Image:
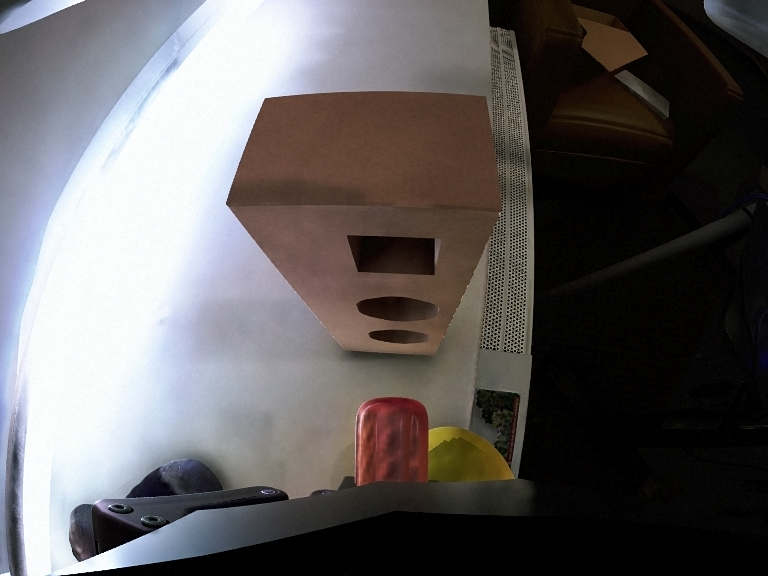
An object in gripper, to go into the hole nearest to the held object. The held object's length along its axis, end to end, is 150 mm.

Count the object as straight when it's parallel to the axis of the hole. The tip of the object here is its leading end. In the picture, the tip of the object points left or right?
left
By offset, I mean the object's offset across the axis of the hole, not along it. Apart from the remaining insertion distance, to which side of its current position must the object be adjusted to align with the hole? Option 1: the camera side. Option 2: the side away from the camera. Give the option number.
1
